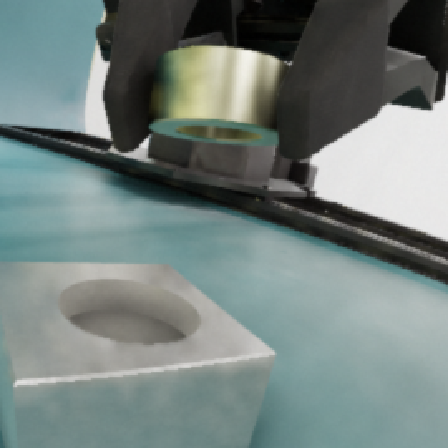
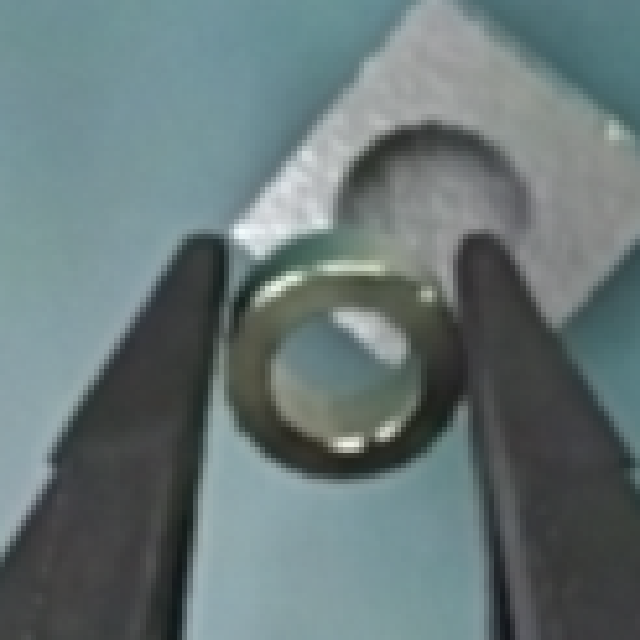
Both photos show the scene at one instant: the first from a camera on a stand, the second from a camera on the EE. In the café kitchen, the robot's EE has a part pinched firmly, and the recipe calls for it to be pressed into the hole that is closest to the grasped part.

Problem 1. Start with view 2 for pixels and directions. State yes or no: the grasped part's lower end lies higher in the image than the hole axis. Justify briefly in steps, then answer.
Leading end at (340, 332), hole at (431, 220)
Gap along the axis ≈ 34.1 mm
Pushed straight in, it lands at (370, 256)
Its miss has a component of 37.4 px toward the bottom of the picture
Scale that way ≈ 7.08 px/mm
Offset = 37.4 / 7.08 = 5.3 mm
Final answer: No
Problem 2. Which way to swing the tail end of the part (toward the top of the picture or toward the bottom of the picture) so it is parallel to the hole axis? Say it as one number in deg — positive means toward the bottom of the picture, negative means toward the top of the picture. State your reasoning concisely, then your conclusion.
Leading end at (340, 332)
10 mm back along its center line: (344, 370)
If it were straight, that would be at (328, 361)
The difference has a component of 9.1 px toward the bottom of the picture
At about 9.04 px/mm, that's 9.1 / 9.04 = 1.0 mm
Its tail end leans asin(1.0 / 10) = 6° that way, so its leading end points toward the top of the picture
Final answer: -6
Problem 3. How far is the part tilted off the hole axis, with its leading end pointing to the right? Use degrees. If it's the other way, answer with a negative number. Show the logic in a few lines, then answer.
Leading end at (340, 332)
10 mm back along its center line: (344, 370)
If it were straight, that would be at (328, 361)
The difference has a component of 16.0 px to the right
At about 9.64 px/mm, that's 16.0 / 9.64 = 1.7 mm
Its tail end leans asin(1.7 / 10) = 10° that way, so its leading end points to the left
Final answer: -10
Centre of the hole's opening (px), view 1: (129, 307)
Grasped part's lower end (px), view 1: (219, 134)
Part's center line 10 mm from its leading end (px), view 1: (225, 79)
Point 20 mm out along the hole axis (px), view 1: (147, 202)
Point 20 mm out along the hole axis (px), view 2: (422, 257)
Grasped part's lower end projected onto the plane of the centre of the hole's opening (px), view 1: (180, 312)
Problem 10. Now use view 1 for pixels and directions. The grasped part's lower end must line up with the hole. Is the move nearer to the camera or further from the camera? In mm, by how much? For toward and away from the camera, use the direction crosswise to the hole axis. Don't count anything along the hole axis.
1.7 mm nearer
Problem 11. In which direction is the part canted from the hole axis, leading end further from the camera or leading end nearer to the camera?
Nearer
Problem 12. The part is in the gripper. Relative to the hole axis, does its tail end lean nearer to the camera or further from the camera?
Further
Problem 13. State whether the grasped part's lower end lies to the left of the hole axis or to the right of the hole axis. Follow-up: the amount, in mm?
9.6 mm right
